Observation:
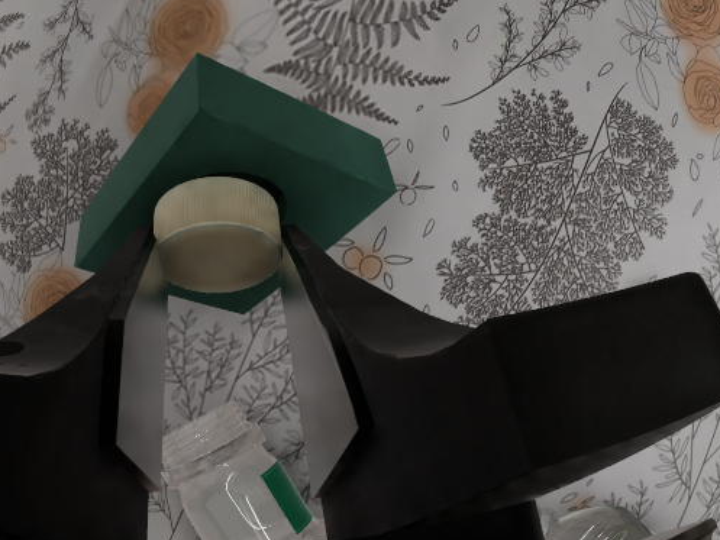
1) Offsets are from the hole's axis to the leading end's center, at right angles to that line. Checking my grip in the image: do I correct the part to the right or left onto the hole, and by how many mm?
Right, 2.7 mm

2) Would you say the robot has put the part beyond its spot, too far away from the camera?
No

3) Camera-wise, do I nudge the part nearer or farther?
farther

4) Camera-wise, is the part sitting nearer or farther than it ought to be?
nearer
